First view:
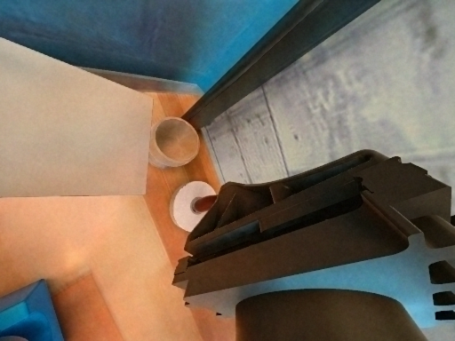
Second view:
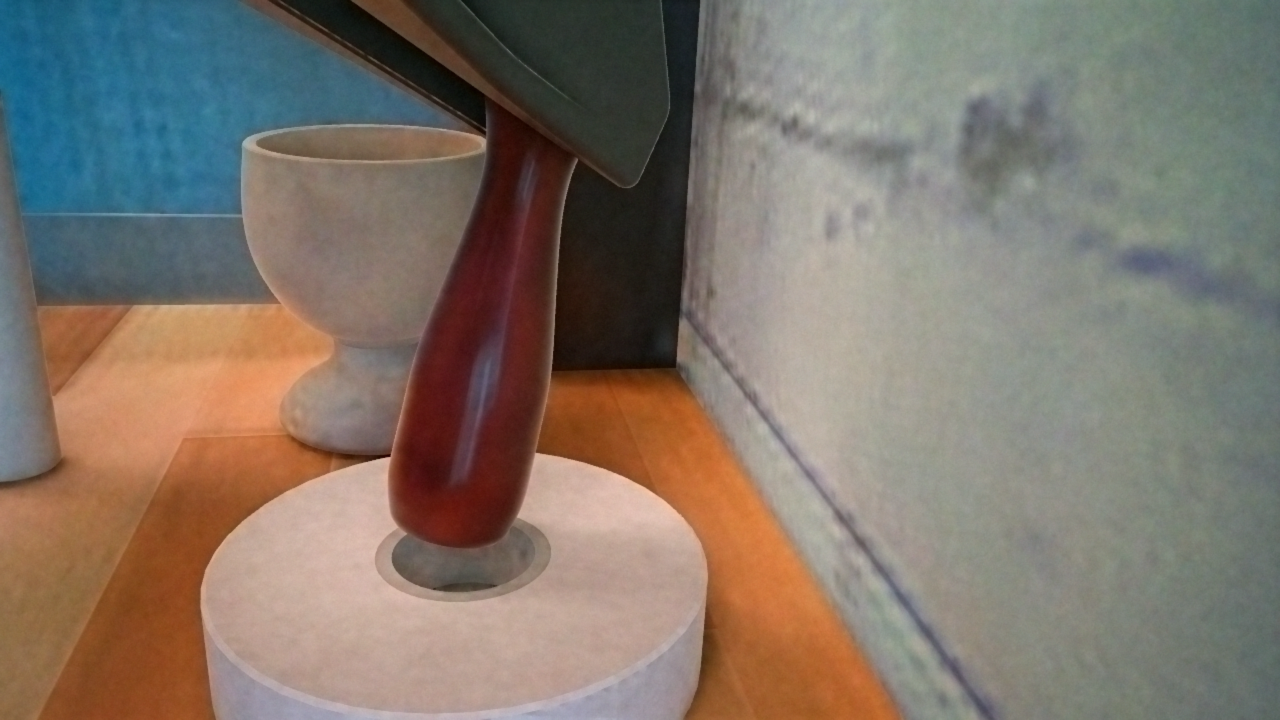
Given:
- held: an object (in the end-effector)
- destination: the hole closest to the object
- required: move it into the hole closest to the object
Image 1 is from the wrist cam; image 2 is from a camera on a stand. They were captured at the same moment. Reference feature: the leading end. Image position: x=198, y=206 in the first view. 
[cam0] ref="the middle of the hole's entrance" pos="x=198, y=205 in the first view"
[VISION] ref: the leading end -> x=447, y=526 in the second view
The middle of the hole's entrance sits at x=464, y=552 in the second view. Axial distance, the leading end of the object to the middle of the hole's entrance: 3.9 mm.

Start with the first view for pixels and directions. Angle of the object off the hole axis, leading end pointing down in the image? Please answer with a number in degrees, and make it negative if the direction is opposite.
15
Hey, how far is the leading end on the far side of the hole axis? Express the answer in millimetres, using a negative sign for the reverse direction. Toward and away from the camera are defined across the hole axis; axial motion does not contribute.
-2.0
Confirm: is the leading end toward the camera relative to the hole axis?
Yes
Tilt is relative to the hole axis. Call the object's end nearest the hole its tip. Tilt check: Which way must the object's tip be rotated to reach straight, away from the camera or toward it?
The tip must be rotated 6° away from the camera.
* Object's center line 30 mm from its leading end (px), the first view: x=213, y=201
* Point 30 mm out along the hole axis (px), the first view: x=210, y=207
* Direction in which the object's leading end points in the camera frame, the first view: [-0.73, 0.34, 0.60]
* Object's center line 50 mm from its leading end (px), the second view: x=529, y=161
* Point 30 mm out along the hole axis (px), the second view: x=461, y=345
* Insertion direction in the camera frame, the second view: [-0.05, 0.94, 0.35]
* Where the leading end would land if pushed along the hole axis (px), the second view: x=448, y=551
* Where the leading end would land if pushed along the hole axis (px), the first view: x=196, y=206
